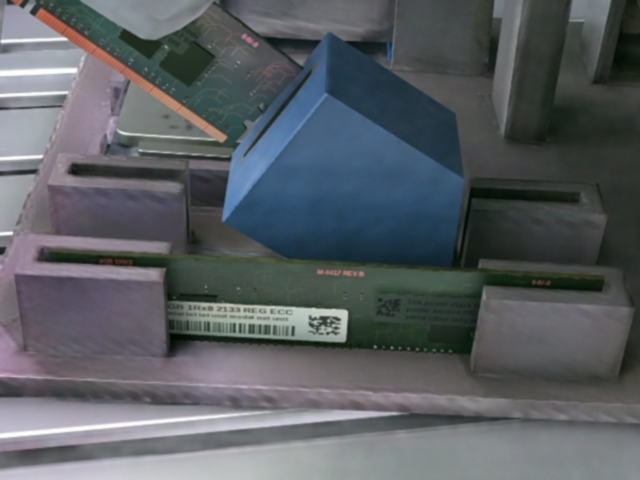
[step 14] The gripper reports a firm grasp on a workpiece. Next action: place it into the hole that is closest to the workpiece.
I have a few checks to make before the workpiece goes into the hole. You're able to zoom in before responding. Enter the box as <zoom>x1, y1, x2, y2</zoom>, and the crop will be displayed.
<zoom>120, 0, 350, 230</zoom>
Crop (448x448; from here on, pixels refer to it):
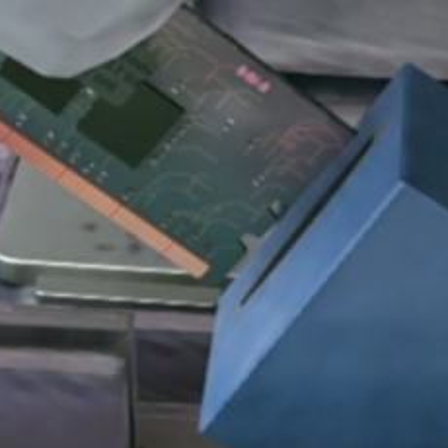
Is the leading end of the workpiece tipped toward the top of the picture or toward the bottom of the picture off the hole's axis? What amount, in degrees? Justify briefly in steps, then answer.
Leading end at x=283, y=212
20 mm back along its center line: x=160, y=124
If it were straight, that would be at x=153, y=133
The difference has a component of 11.0 px toward the top of the picture
At about 7.84 px/mm, that's 11.0 / 7.84 = 1.4 mm
Its tail end leans asin(1.4 / 20) = 4° that way, so its leading end points toward the bottom of the picture
Answer: 4° down
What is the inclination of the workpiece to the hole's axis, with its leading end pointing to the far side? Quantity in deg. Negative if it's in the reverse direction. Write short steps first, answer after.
If it were straight, the workpiece would be seen about 76° from end-on
It's seen about 74° from end-on
Its tail end leans 76 - 74 = 2° to the near side, so its leading end points to the far side
Answer: +2
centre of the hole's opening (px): x=304, y=224
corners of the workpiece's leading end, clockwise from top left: x=357, y=131, x=357, y=136, x=213, y=289, x=214, y=284
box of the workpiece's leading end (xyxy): [213, 131, 357, 289]
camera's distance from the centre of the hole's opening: 29.4 cm
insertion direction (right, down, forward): [0.82, 0.47, 0.33]
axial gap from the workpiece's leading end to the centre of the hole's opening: 3.3 mm
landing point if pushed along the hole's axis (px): x=304, y=224
